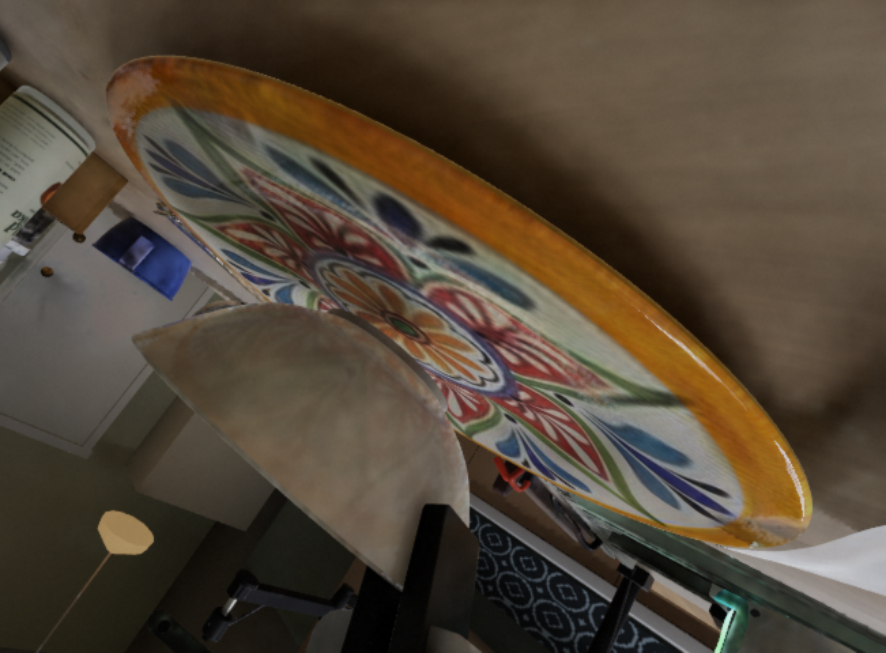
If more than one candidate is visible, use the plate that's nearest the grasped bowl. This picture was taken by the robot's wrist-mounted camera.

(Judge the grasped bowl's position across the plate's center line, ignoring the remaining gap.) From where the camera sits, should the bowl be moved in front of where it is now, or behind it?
behind

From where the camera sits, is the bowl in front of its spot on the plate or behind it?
in front

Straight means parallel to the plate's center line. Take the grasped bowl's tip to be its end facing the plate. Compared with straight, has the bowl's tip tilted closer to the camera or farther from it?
Farther from the camera.

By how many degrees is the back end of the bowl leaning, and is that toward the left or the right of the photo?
6°, toward the left.
